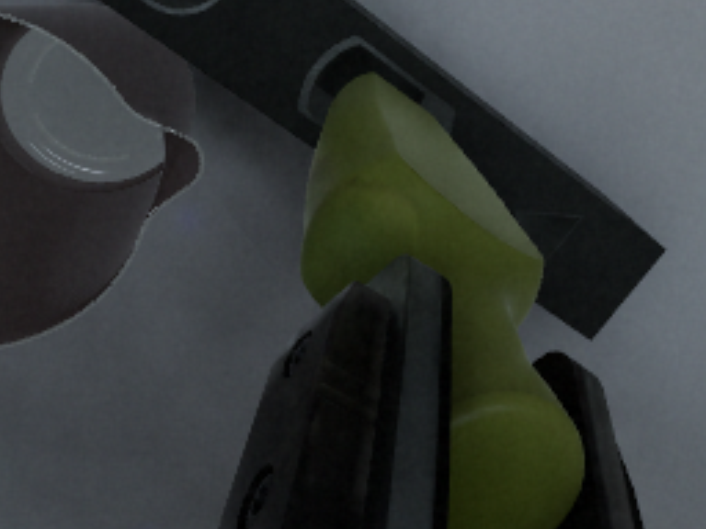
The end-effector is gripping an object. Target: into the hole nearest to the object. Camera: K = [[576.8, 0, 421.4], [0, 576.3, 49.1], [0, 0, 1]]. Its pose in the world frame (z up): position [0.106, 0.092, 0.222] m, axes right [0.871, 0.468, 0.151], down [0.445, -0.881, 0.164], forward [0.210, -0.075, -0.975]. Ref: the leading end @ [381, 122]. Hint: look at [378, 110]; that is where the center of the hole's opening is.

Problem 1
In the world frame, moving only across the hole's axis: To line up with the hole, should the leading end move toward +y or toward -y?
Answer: +y
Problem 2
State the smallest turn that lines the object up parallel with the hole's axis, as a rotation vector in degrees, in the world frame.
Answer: [-2, -2, 0]
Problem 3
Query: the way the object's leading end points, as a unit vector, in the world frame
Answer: [-0.03, 0.03, -1.00]
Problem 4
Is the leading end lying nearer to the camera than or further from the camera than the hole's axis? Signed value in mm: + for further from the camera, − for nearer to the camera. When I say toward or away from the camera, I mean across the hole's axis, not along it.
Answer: 3.7
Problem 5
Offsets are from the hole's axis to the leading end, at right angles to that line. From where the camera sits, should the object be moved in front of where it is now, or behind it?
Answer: in front
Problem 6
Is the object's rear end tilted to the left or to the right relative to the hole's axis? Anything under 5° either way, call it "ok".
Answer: ok
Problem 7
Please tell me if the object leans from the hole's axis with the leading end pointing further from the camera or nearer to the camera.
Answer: Nearer
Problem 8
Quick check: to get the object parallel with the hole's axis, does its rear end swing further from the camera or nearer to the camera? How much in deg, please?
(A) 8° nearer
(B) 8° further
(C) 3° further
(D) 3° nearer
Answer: D
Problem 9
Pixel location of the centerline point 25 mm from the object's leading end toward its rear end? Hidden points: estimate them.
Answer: [391, 153]
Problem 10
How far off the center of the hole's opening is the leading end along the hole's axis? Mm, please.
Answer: Unclear at this size: probably 0 to 16 mm. A closer look would help.
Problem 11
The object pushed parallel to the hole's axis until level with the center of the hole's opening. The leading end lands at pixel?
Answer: [381, 121]
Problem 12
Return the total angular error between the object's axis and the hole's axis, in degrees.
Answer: 3°
